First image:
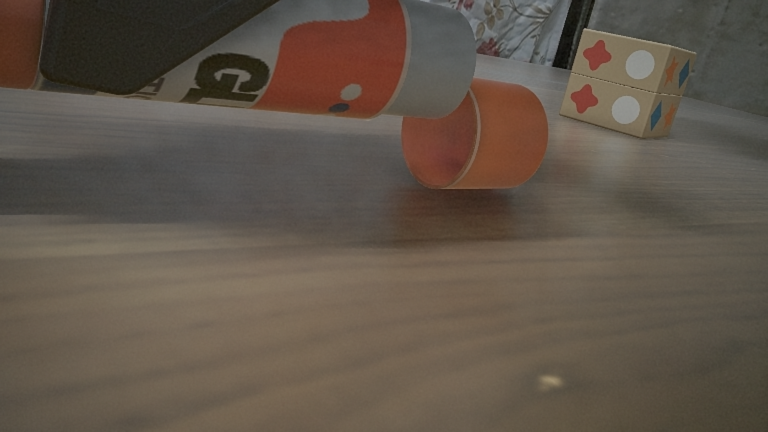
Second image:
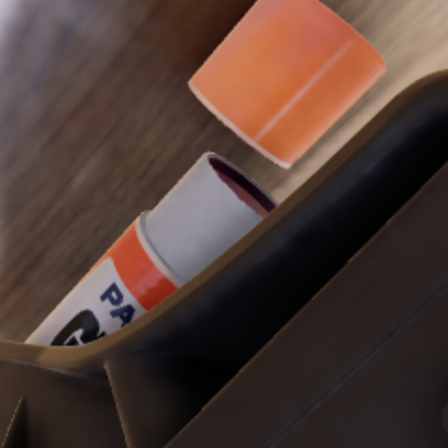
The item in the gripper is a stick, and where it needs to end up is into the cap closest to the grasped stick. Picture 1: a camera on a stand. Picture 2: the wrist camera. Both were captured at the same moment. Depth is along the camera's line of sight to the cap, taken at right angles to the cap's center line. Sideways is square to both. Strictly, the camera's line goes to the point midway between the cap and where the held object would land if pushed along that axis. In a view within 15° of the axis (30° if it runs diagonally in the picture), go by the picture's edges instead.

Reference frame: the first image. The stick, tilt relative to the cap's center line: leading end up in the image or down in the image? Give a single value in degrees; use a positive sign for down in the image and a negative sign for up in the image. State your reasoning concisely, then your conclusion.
Leading end at (438, 64)
30 mm back along its center line: (320, 44)
If it were straight, that would be at (320, 45)
The difference has a component of 1.1 px up in the image
At about 5.37 px/mm, that's 1.1 / 5.37 = 0.2 mm
Its tail end leans asin(0.2 / 30) = 0° that way
Answer: 0
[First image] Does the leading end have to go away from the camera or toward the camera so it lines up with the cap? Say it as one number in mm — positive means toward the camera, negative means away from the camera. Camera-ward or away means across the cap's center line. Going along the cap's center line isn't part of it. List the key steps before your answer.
The first image: leading end at (438, 64), cap at (436, 131)
The second image: leading end at (253, 193), cap at (237, 124)
Let g be the gap along the axis, d the offset away from the first image's camera, and s the offset downward in the first image
s ≈ -15.0 mm
In the first image it looks 0.8 mm out along the axis: 0.76 g + 0.65 d + 0.04 s = 0.8
In the second image it looks 11.1 mm across the axis (right is positive): -0.91 d - 0.41 s = 11.1
Solving: g = 6.5 mm, d = -5.4 mm
Answer: -5.4
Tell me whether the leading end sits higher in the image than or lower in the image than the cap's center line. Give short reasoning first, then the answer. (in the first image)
Leading end at (438, 64), cap at (436, 131)
Gap along the axis ≈ 6.5 mm
Pushed straight in, it lands at (459, 67)
Its miss has a component of 66.2 px up in the image
Scale that way ≈ 4.41 px/mm
Offset = 66.2 / 4.41 = 15.0 mm
Answer: Higher
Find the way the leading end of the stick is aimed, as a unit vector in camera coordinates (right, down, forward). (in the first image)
[0.80, -0.02, 0.59]
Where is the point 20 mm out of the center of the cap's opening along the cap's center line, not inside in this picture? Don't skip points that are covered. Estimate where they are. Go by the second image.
(175, 191)
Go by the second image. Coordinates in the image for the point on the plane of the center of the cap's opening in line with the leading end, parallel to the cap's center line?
(278, 168)
